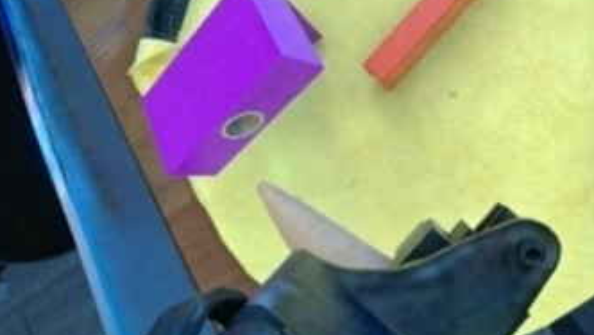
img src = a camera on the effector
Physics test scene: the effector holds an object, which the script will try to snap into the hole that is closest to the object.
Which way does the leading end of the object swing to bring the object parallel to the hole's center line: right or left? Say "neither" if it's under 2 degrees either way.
right

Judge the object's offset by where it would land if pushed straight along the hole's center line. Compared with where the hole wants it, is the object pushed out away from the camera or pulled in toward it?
Pulled in

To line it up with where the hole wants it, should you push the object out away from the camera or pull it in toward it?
Push out
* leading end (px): (259, 183)
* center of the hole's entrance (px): (243, 125)
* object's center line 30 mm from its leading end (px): (313, 240)
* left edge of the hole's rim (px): (225, 132)
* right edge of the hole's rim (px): (260, 118)
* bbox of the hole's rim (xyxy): [225, 114, 260, 136]
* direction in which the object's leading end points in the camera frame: [-0.70, -0.63, 0.33]
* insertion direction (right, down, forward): [-0.45, -0.79, 0.41]
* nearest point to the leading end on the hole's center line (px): (268, 182)
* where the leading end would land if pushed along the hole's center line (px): (234, 125)
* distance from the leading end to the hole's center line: 4.4 mm
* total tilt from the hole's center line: 18 degrees
